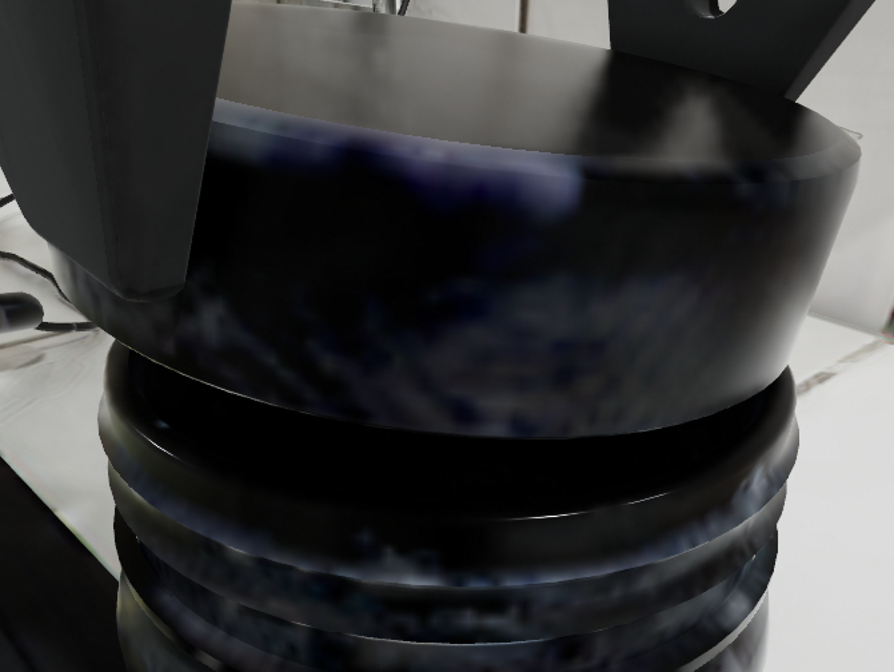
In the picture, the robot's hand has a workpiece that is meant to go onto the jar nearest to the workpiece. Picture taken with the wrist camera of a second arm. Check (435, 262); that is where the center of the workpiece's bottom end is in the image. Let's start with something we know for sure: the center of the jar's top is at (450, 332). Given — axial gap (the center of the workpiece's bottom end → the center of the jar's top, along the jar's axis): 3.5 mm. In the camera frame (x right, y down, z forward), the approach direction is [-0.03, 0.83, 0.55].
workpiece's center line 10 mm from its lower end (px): (448, 148)
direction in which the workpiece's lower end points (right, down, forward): [-0.12, 0.81, 0.57]
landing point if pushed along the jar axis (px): (435, 298)
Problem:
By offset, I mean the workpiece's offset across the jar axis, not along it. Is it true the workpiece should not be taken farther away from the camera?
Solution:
Yes
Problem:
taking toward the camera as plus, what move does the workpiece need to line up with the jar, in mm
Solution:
+8.4 mm
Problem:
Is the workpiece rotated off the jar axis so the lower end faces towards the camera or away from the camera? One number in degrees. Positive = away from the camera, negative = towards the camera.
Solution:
1.4
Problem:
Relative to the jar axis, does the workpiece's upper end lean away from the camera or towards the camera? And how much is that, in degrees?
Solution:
1.4 degrees towards
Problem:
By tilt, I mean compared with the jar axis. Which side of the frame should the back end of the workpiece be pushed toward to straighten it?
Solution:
Left
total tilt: 5.7 degrees
